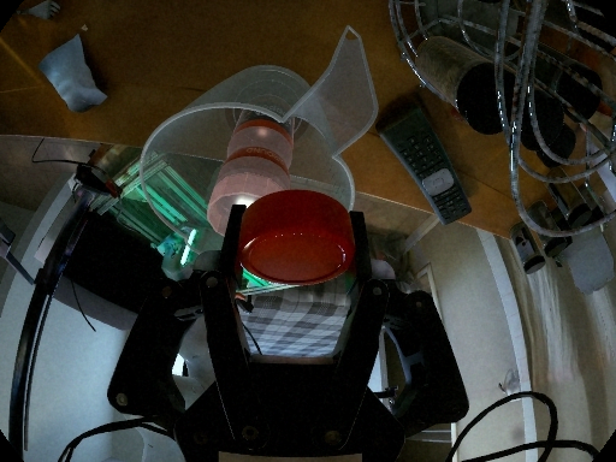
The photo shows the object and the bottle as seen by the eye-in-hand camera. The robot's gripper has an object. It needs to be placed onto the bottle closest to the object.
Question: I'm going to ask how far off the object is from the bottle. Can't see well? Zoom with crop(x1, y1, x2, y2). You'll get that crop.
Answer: crop(120, 20, 440, 340)
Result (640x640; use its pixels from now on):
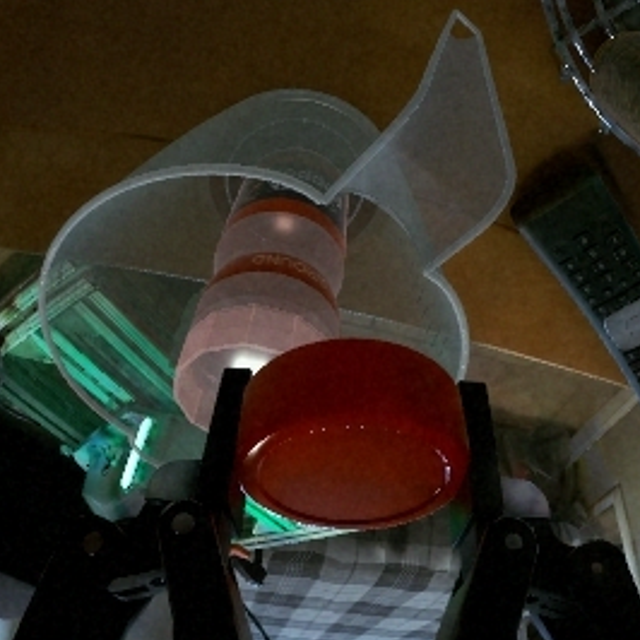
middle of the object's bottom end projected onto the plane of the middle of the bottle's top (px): (352, 373)
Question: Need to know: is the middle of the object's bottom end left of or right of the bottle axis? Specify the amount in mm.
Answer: right, 26.9 mm
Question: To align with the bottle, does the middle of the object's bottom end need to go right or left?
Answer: left
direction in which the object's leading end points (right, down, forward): [-0.03, -0.80, 0.61]
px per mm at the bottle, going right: 3.4
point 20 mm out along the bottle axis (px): (241, 460)
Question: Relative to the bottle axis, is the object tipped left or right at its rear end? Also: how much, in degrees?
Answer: right, 2 degrees
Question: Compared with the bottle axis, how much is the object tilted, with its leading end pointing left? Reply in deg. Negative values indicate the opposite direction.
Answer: 2
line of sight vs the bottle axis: 52 degrees
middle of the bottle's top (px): (251, 402)
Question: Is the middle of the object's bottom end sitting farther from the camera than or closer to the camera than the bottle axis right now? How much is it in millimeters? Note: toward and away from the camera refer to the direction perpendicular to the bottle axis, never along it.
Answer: closer, 17.7 mm
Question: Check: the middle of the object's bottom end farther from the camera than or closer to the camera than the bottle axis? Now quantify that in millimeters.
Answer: closer, 17.7 mm
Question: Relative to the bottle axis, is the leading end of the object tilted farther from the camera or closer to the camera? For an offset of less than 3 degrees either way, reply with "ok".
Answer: ok
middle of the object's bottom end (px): (351, 415)
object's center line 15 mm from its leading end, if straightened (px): (349, 467)
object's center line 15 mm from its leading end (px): (351, 467)
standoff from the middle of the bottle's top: 14.2 mm
